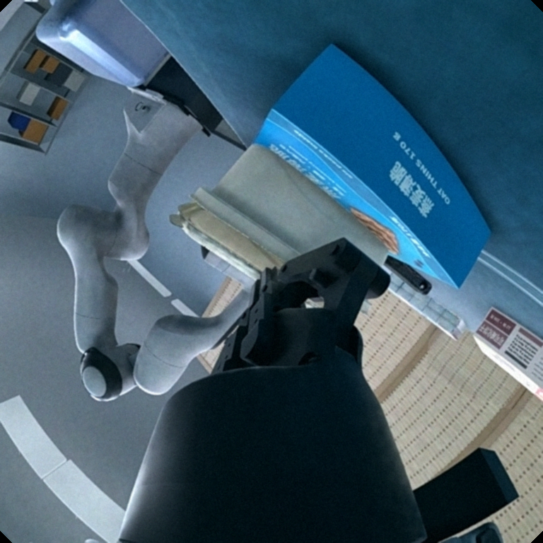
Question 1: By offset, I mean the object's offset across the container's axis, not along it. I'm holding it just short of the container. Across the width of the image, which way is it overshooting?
To the left.
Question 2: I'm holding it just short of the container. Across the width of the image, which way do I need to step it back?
To the right.
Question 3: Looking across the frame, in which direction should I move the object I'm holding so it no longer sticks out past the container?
To the right.
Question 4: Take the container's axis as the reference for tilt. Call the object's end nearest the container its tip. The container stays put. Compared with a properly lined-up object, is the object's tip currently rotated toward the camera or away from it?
The tip is rotated 6° toward the camera.
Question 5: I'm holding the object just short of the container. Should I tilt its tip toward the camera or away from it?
Away from the camera.
